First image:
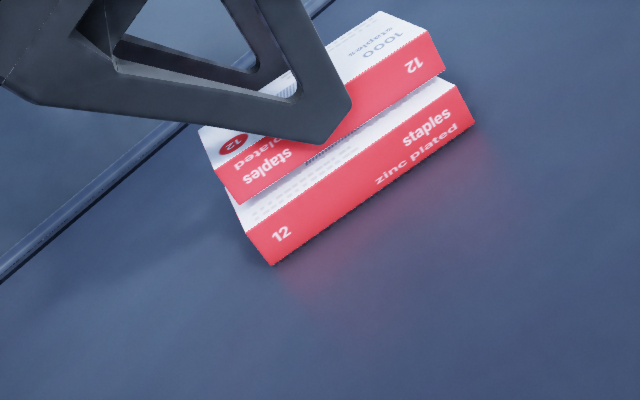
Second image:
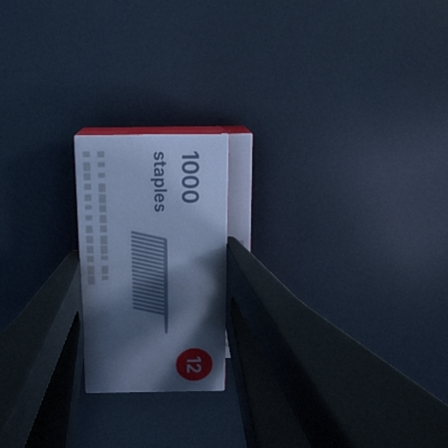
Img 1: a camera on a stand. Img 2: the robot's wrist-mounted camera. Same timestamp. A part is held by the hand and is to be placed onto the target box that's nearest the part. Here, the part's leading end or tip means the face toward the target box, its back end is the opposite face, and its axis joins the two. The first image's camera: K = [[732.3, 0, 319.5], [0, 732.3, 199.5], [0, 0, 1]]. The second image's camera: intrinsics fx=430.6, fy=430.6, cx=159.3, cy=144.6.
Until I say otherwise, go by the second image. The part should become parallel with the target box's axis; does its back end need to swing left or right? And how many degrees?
Left, 1°
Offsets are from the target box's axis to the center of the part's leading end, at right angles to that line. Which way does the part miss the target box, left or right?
left
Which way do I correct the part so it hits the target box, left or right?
right
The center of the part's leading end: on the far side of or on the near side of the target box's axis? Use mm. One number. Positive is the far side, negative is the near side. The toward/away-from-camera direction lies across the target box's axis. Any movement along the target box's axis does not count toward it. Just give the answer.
-2.5
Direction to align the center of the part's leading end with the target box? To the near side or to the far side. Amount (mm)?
Far side, 2.5 mm
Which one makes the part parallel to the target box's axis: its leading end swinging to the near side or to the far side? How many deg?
Near side, 1°
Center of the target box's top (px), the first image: (330, 139)
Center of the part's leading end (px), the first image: (325, 119)
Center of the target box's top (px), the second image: (186, 253)
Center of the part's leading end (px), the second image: (153, 249)
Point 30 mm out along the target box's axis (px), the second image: (192, 315)
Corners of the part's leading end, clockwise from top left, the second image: (82, 127), (221, 125), (218, 358), (92, 360)
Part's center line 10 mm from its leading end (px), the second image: (153, 265)
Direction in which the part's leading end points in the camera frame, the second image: [-0.01, -0.17, 0.99]
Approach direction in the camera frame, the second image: [0.01, -0.19, 0.98]
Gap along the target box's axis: 2.4 mm
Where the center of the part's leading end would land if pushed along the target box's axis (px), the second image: (153, 245)
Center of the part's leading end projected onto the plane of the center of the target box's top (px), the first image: (329, 125)
